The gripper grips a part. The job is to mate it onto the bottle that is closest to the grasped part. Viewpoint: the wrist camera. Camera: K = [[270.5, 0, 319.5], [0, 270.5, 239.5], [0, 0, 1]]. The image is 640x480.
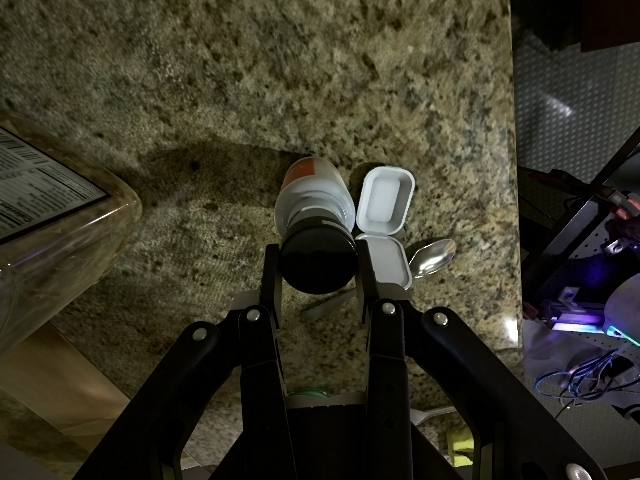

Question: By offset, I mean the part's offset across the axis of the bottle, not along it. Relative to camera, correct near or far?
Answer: Near
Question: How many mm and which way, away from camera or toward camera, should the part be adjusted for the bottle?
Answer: 8.4 mm toward the camera.
